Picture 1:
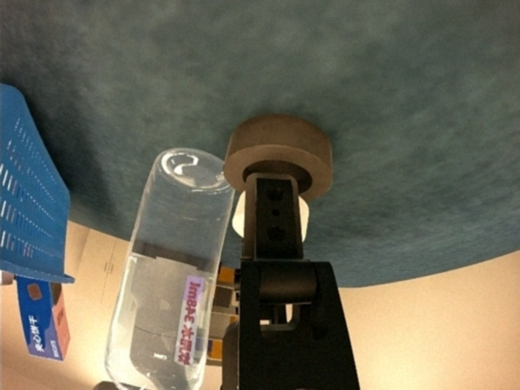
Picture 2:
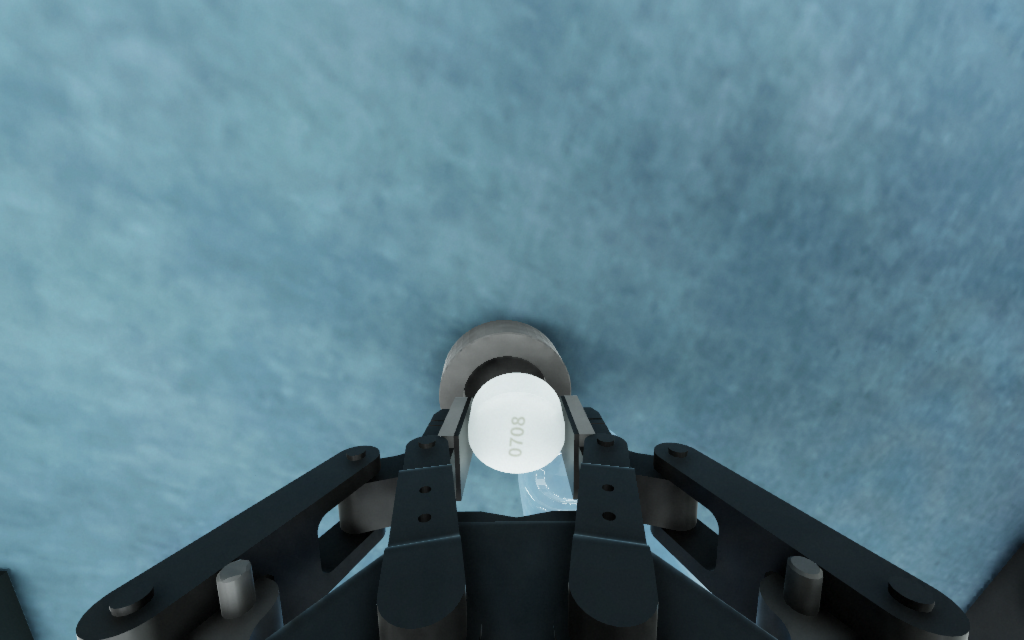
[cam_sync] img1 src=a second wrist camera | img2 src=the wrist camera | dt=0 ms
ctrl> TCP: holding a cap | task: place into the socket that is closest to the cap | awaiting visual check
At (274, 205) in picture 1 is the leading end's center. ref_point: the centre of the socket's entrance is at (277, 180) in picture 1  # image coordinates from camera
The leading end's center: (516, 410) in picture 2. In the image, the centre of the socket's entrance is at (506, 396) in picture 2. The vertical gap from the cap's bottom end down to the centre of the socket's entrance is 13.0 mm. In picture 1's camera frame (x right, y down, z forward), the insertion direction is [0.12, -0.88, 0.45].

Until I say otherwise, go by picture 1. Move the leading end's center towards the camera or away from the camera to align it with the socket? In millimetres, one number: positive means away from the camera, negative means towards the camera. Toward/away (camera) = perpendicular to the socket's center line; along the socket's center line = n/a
-3.1
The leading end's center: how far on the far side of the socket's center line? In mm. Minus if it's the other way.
3.1
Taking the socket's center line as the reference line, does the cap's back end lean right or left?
Left
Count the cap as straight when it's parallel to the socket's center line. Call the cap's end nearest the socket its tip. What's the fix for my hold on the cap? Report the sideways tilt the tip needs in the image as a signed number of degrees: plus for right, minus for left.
-6°
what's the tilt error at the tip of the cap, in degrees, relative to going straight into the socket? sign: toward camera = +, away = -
-6°
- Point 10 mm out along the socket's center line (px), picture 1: (275, 197)
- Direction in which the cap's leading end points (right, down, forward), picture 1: [0.22, -0.82, 0.53]
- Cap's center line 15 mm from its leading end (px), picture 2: (516, 434)
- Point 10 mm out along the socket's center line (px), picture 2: (508, 407)
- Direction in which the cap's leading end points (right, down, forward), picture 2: [0.00, -0.37, 0.93]
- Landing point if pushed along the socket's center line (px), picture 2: (513, 395)
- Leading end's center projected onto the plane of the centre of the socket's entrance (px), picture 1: (276, 183)
